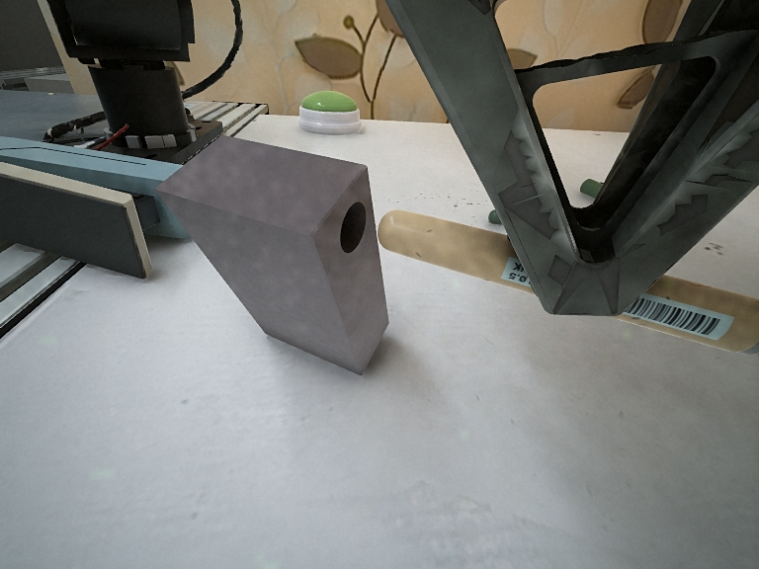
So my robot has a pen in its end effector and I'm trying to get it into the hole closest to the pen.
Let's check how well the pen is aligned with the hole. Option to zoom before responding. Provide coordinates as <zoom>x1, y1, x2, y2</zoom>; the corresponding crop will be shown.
<zoom>310, 130, 610, 430</zoom>
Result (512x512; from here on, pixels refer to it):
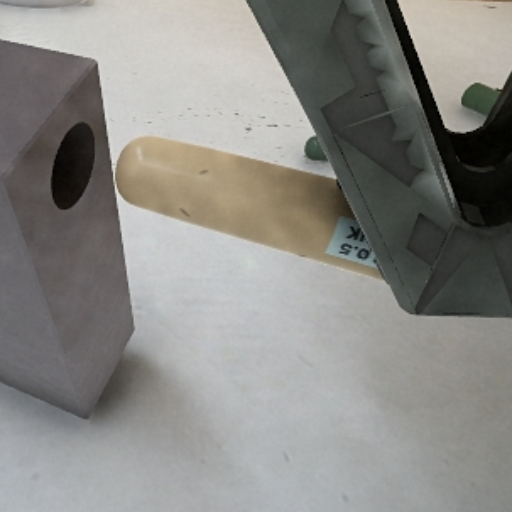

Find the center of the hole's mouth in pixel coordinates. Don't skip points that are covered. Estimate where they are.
(74, 166)

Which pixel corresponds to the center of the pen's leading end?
(118, 164)

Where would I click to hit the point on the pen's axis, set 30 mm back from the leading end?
(325, 220)

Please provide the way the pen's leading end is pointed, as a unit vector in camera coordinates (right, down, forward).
[-0.95, -0.28, 0.15]

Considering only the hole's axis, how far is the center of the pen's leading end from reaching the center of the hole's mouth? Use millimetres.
4.3 mm

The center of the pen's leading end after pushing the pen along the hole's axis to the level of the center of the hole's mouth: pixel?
(92, 157)

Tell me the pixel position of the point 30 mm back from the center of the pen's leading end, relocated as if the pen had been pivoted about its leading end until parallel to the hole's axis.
(328, 221)

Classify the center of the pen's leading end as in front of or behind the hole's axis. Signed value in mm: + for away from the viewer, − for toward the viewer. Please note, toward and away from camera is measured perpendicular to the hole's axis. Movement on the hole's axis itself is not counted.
+4.9

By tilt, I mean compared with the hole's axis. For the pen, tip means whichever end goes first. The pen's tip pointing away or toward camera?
toward

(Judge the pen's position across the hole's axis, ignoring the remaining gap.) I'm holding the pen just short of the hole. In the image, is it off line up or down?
up

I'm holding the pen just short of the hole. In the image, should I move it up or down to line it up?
down
